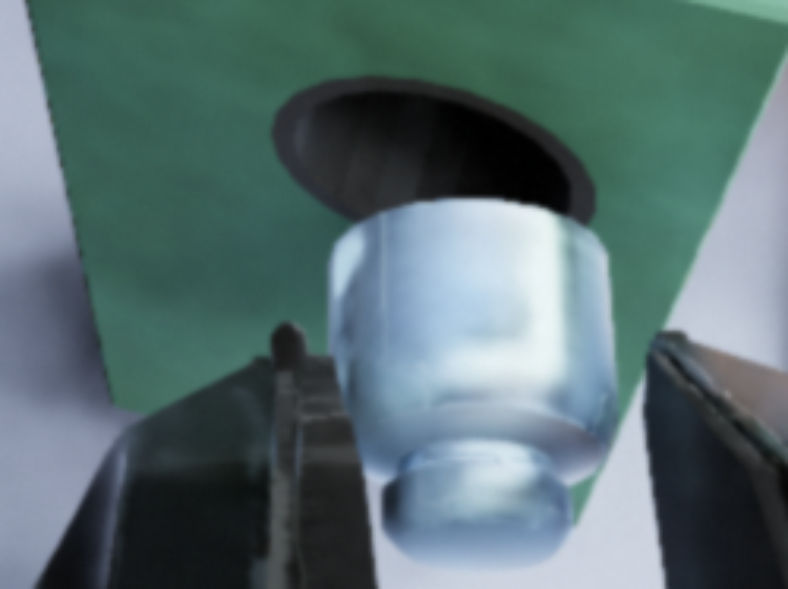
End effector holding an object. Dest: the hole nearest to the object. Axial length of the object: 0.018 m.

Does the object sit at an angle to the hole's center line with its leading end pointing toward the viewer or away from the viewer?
away
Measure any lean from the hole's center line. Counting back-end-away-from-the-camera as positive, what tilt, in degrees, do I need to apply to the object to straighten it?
2 degrees
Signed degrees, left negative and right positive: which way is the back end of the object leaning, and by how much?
+14°
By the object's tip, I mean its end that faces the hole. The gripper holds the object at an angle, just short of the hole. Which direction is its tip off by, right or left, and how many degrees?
Left, 14 degrees
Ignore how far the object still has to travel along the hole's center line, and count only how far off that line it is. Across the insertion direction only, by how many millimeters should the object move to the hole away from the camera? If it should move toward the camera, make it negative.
+3.7 mm
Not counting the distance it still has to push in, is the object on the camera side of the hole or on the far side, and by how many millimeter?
On the camera side, 3.7 mm.
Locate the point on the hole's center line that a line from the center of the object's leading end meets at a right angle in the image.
(403,273)
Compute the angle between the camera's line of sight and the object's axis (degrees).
62°
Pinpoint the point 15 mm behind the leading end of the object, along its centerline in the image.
(476,491)
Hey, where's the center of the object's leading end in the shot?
(468,263)
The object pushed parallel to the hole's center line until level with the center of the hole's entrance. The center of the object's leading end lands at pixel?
(494,159)
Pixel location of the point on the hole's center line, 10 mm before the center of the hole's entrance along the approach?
(395,303)
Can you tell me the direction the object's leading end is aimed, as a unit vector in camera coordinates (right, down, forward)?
[0.01, -0.85, 0.53]
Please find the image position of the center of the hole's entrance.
(431,172)
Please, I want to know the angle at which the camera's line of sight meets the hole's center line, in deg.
60°
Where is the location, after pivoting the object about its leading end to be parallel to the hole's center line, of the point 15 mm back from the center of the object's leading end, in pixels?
(411,485)
